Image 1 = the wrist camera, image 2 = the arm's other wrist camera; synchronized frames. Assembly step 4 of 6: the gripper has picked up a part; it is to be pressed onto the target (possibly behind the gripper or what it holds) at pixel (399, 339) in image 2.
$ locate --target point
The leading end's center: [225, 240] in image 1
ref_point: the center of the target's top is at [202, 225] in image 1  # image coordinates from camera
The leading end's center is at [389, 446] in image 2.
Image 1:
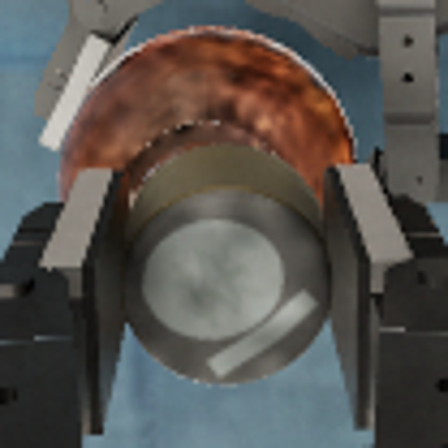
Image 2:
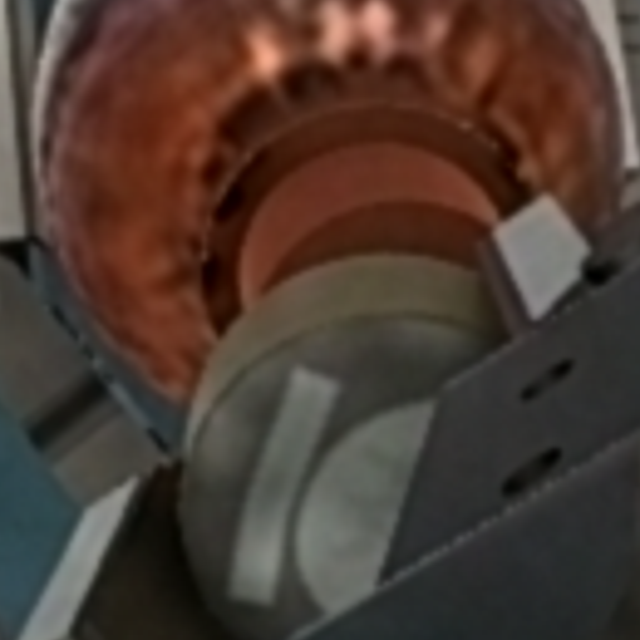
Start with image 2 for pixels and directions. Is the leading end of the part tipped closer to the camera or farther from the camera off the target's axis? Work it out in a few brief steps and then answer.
Leading end at [389, 446]
10 mm back along its center line: [391, 487]
If it were straight, that would be at [407, 506]
The difference has a component of 21.9 px closer to the camera
At about 12.04 px/mm, that's 21.9 / 12.04 = 1.8 mm
Its back end leans asin(1.8 / 10) = 10° that way, so its leading end points farther from the camera
So: farther

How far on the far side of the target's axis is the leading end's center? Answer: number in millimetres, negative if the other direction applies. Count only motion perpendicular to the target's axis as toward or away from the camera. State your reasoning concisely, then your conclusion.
Leading end at [389, 446], target at [399, 339]
Gap along the axis ≈ 15.3 mm
Pushed straight on, it lands at [365, 368]
Its miss has a component of 17.9 px farther from the camera
Scale that way ≈ 10.71 px/mm
Offset = 17.9 / 10.71 = 1.7 mm
So: 1.7
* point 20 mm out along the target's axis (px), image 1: [200, 250]
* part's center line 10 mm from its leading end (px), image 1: [226, 267]
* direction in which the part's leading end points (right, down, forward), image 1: [-0.03, -0.20, 0.98]
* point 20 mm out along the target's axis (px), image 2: [435, 441]
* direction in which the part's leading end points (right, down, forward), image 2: [-0.05, -0.02, 1.00]
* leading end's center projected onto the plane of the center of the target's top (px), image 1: [225, 222]

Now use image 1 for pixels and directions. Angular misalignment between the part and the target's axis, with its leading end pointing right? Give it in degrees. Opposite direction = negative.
-1
